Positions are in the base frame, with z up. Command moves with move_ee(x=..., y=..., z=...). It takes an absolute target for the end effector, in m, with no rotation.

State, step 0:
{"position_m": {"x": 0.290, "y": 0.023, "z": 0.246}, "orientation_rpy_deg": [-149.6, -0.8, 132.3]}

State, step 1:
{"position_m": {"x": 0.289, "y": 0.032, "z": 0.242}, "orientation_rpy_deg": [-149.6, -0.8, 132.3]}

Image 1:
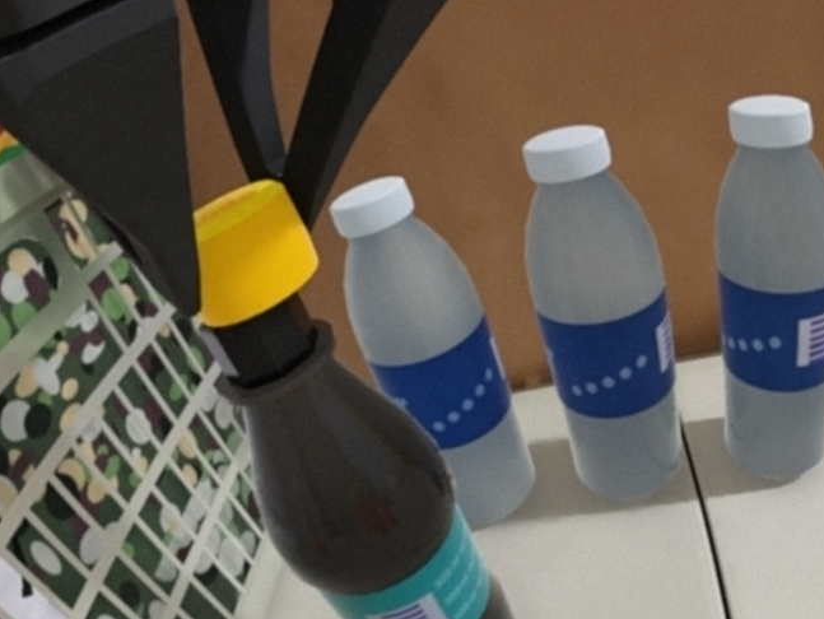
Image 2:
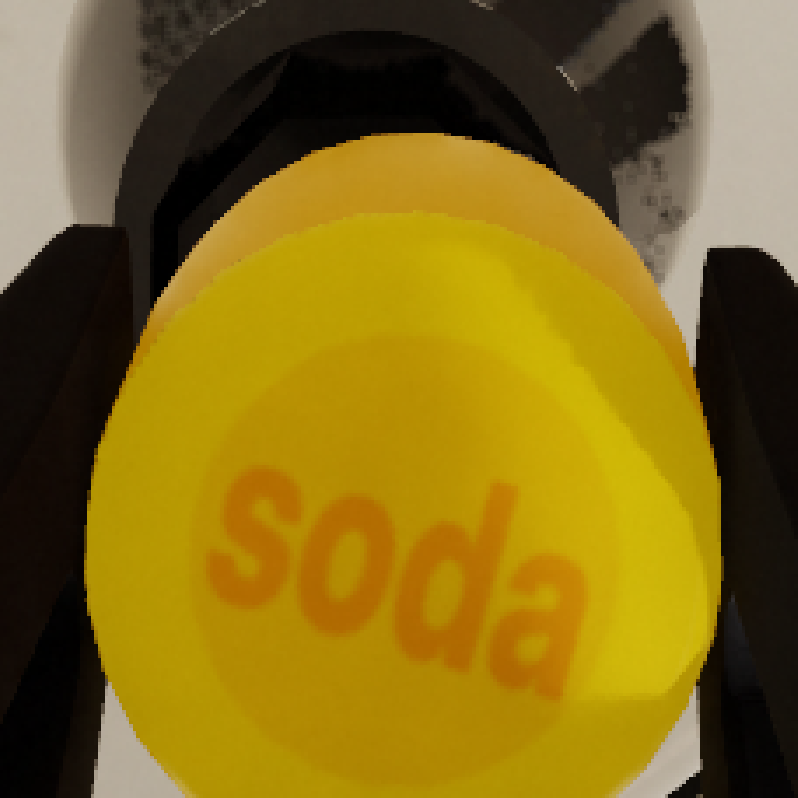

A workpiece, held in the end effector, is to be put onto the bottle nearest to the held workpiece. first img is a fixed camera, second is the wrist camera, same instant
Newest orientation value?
[-149.6, -0.8, 132.3]
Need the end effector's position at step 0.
{"x": 0.290, "y": 0.023, "z": 0.246}
